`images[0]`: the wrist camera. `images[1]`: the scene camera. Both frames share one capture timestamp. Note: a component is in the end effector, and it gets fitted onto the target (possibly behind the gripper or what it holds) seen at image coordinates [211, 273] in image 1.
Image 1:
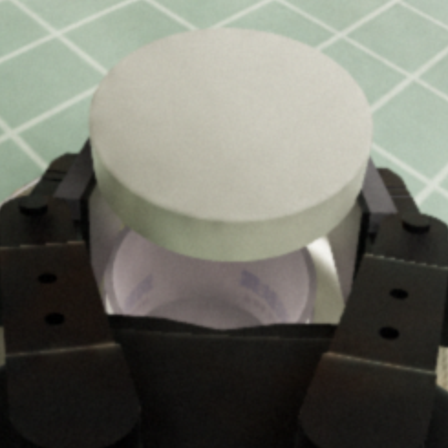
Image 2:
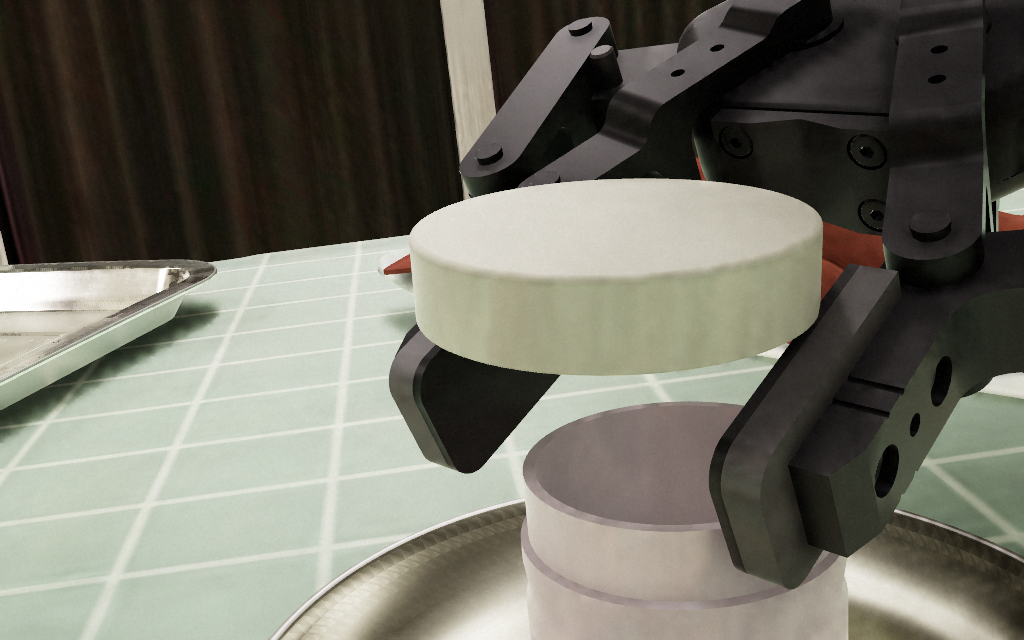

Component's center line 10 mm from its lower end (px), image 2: (612, 229)
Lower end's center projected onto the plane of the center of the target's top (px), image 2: (628, 481)
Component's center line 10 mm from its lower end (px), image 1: (231, 114)
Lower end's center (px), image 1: (229, 152)
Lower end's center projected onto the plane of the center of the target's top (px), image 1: (218, 235)
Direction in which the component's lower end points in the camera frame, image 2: [0.06, 0.95, 0.32]
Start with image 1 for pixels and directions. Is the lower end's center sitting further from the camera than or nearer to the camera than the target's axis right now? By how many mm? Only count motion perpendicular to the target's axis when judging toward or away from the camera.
10.4 mm further
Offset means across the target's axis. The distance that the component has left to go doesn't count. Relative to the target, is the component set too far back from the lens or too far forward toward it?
Too far back from the lens, 10.4 mm.
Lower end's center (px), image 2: (614, 303)
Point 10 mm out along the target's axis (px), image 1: (215, 244)
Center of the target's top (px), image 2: (676, 456)
